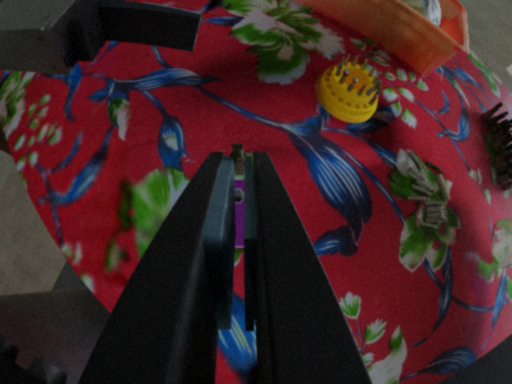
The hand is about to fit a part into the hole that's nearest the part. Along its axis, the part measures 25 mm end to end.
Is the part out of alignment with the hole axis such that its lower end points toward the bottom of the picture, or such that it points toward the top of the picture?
up
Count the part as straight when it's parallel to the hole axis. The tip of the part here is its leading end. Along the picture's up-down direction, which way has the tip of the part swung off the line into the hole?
Upward
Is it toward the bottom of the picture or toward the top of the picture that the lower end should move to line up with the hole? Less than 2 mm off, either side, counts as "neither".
neither
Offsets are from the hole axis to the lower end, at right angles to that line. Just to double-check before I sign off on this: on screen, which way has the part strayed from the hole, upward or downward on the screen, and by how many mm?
Upward, 1.0 mm
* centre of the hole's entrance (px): [236, 195]
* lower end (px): [239, 170]
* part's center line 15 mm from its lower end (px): [238, 156]
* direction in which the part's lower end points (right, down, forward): [-0.04, 0.17, 0.98]
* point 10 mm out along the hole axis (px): [235, 190]
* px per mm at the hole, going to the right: 2.0
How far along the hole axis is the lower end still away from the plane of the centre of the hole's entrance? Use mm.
Hard to tell from nearly end-on: probably 27 to 39 mm. A side view would help.
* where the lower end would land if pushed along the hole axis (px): [241, 193]
